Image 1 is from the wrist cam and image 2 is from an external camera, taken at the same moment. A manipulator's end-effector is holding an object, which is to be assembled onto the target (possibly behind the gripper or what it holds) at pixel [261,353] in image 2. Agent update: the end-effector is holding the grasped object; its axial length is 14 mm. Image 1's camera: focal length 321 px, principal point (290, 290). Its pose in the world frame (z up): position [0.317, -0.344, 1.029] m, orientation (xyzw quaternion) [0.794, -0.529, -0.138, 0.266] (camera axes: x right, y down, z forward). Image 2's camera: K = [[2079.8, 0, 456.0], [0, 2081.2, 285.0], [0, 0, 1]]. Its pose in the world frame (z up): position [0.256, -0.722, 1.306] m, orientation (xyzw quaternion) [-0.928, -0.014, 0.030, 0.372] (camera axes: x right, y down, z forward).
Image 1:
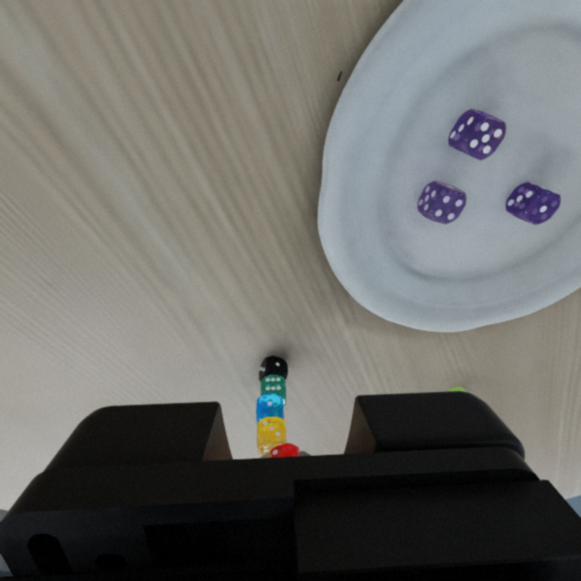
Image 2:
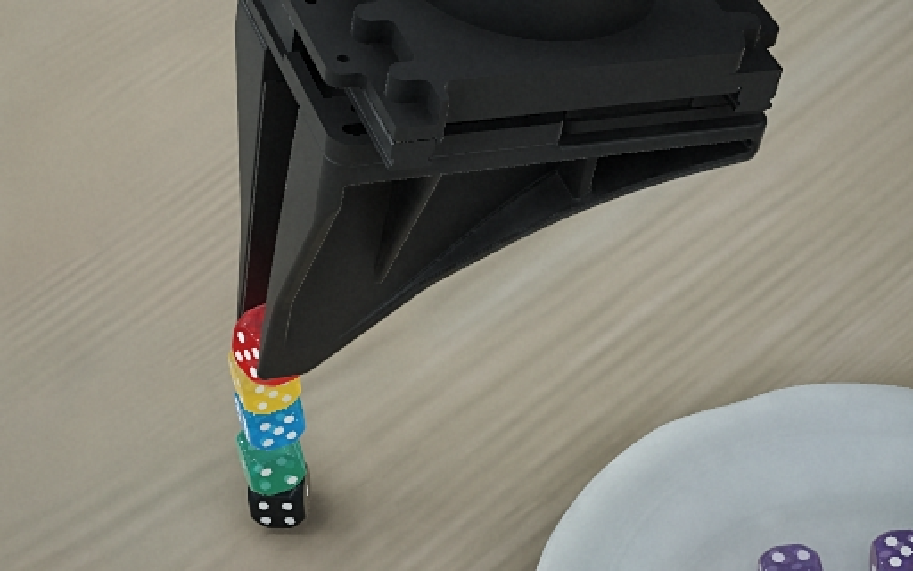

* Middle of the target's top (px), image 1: (272, 450)
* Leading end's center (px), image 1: (285, 453)
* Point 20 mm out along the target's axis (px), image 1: (272, 496)
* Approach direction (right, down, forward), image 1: [-0.06, -0.57, 0.82]
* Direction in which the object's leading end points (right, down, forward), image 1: [-0.05, -0.38, 0.92]
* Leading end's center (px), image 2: (269, 366)
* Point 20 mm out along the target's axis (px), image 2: (251, 294)
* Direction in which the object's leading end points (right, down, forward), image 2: [-0.15, 0.75, 0.65]
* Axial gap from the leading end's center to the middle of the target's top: 2.0 mm
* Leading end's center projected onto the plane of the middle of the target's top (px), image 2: (270, 372)
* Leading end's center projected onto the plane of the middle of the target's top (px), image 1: (285, 449)
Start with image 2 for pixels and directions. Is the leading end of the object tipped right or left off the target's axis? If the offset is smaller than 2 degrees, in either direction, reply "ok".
Left
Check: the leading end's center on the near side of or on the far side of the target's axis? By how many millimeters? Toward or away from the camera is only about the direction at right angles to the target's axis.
Near side, 6.3 mm
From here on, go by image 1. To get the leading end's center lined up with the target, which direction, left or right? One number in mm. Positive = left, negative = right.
6.4
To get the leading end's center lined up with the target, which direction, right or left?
Left
